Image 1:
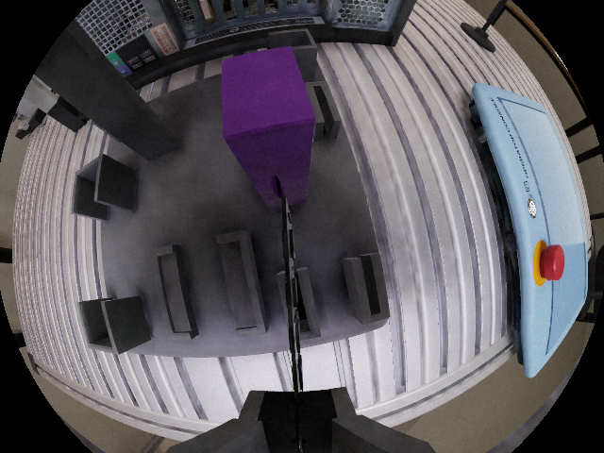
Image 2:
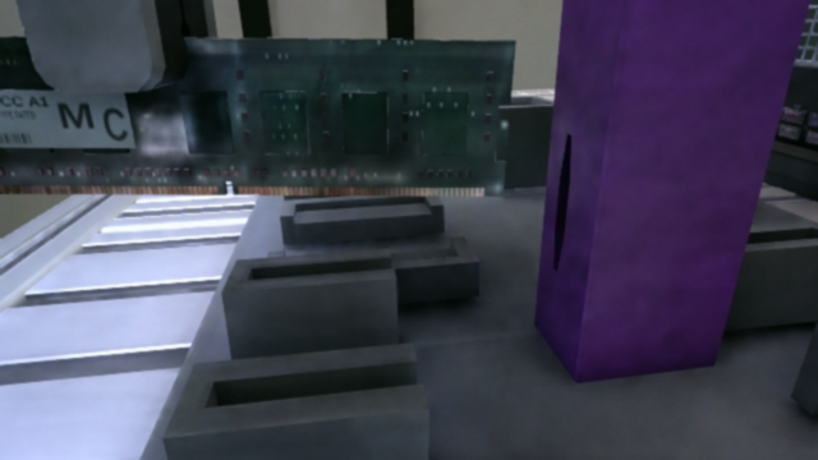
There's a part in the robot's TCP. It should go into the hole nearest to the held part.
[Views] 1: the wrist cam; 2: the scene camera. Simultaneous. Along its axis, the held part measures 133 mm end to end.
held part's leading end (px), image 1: (287, 208)
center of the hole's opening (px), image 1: (277, 188)
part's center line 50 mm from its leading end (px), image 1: (297, 355)
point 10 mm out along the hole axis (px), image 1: (281, 210)
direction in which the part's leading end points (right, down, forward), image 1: [-0.07, -0.98, 0.17]
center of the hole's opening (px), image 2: (562, 206)
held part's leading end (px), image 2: (508, 122)
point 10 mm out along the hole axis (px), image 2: (517, 209)
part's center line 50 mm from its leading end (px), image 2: (243, 121)
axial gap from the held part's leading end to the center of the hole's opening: 14 mm
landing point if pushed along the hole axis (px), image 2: (577, 119)
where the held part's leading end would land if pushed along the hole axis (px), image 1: (279, 170)
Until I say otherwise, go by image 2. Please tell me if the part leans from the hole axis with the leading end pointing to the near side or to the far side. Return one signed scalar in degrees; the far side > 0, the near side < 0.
-7.0
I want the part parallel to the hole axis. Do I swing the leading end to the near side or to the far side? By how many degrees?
far side, 7.0°
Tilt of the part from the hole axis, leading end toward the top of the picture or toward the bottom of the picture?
down
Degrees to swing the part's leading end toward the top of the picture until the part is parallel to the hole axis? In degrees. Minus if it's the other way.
3.8
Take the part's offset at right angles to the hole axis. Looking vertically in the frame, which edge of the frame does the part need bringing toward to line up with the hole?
The bottom edge
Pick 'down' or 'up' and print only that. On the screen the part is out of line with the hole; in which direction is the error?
up
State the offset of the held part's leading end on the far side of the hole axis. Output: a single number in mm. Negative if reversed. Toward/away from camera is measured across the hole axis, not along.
-8
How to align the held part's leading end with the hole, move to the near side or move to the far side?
far side
